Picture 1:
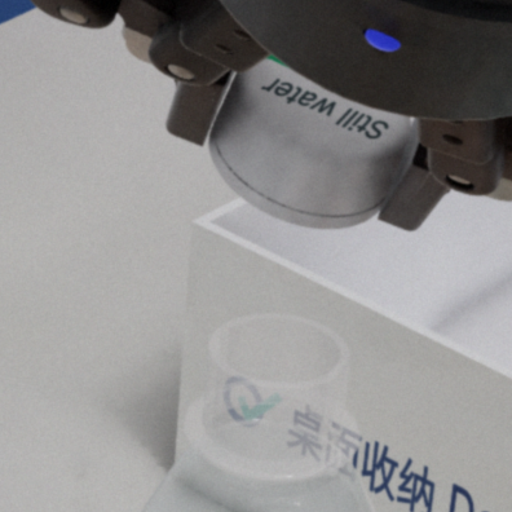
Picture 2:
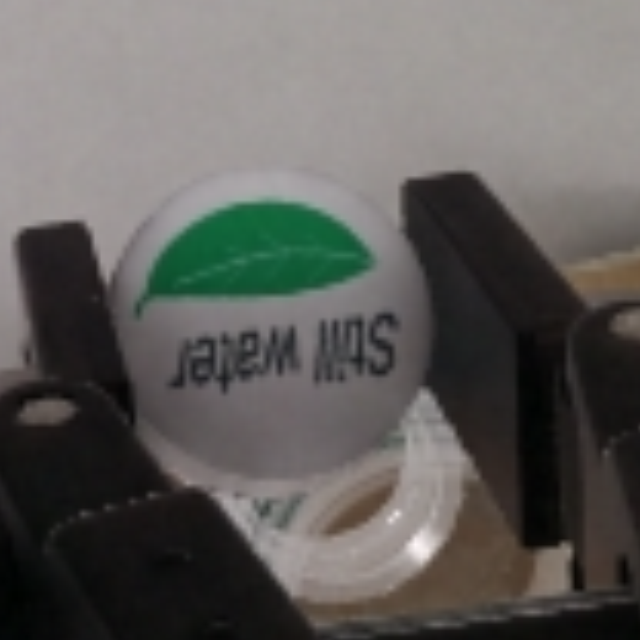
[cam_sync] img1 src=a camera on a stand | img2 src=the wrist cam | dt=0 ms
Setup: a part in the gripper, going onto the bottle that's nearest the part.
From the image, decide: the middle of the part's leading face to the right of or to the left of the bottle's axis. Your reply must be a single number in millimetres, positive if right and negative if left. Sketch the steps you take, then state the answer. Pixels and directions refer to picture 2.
Leading end at (254, 342), bottle at (312, 447)
Gap along the axis ≈ 35.0 mm
Pushed straight on, it lands at (303, 412)
Its miss has a component of 7.0 px left
Scale that way ≈ 8.46 px/mm
Offset = 7.0 / 8.46 = 0.8 mm
Answer: -0.8
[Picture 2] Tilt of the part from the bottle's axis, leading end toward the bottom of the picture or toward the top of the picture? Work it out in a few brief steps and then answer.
Leading end at (254, 342)
10 mm back along its center line: (265, 327)
If it were straight, that would be at (237, 319)
The difference has a component of 9.4 px toward the bottom of the picture
At about 9.72 px/mm, that's 9.4 / 9.72 = 1.0 mm
Its rear end leans asin(1.0 / 10) = 6° that way, so its leading end points toward the top of the picture
Answer: up
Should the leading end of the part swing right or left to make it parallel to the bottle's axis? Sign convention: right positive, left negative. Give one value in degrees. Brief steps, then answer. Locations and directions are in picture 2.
Leading end at (254, 342)
10 mm back along its center line: (265, 327)
If it were straight, that would be at (237, 319)
The difference has a component of 26.7 px right
At about 10.06 px/mm, that's 26.7 / 10.06 = 2.7 mm
Its rear end leans asin(2.7 / 10) = 16° that way, so its leading end points left
Answer: +16
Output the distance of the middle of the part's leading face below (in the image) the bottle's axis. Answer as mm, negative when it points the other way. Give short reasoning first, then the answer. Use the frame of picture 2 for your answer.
Leading end at (254, 342), bottle at (312, 447)
Gap along the axis ≈ 35.0 mm
Pushed straight on, it lands at (303, 412)
Its miss has a component of 35.5 px toward the top of the picture
Scale that way ≈ 8.25 px/mm
Offset = 35.5 / 8.25 = 4.3 mm
Answer: -4.3
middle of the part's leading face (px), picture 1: (298, 165)
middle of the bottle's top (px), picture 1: (279, 349)
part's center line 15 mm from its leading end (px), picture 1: (324, 100)
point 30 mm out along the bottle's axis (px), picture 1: (293, 203)
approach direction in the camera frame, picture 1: [-0.11, 0.82, 0.56]
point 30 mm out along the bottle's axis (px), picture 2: (272, 392)
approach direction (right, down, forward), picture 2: [0.32, 0.29, 0.90]
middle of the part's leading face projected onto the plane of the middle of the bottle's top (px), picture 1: (282, 336)
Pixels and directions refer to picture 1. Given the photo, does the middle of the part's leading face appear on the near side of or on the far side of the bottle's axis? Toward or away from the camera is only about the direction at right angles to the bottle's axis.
far side
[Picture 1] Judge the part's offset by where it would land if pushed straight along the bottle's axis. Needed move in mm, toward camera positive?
4.4 mm
